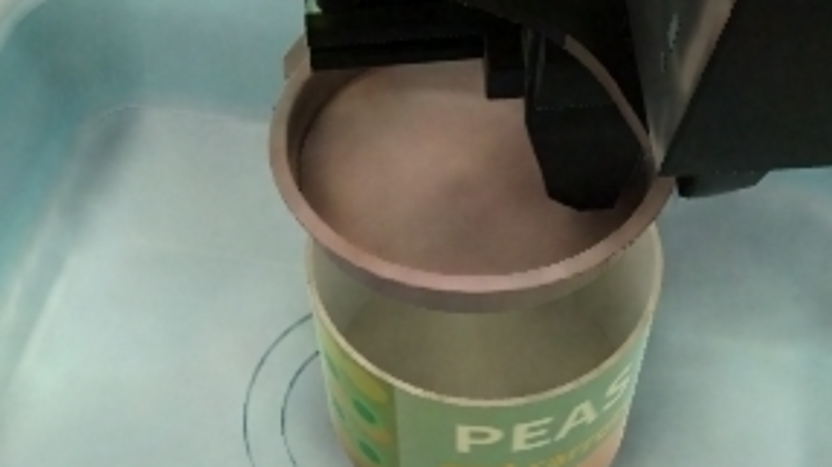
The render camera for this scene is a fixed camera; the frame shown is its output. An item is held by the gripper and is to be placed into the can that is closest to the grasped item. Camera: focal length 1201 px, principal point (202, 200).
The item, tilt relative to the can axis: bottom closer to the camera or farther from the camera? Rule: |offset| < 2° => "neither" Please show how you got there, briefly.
Bottom at (466, 171)
10 mm back along its center line: (467, 131)
If it were straight, that would be at (466, 135)
The difference has a component of 3.3 px farther from the camera
At about 4.67 px/mm, that's 3.3 / 4.67 = 0.7 mm
Its top leans asin(0.7 / 10) = 4° that way, so its bottom points closer to the camera
So: closer
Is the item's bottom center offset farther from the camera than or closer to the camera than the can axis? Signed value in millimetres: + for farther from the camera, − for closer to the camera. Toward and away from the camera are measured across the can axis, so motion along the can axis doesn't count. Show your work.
Bottom at (466, 171), can at (478, 249)
Gap along the axis ≈ 17.5 mm
Pushed straight in, it lands at (465, 230)
Its miss has a component of 18.6 px farther from the camera
Scale that way ≈ 4.52 px/mm
Offset = 18.6 / 4.52 = 4.1 mm
So: 4.1
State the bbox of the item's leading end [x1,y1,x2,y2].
[294, 54, 649, 313]
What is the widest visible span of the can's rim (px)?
344 px
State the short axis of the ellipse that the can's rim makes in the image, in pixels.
278 px
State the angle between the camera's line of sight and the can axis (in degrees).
34°
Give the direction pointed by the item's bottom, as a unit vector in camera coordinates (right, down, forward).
[0.14, 0.65, 0.75]
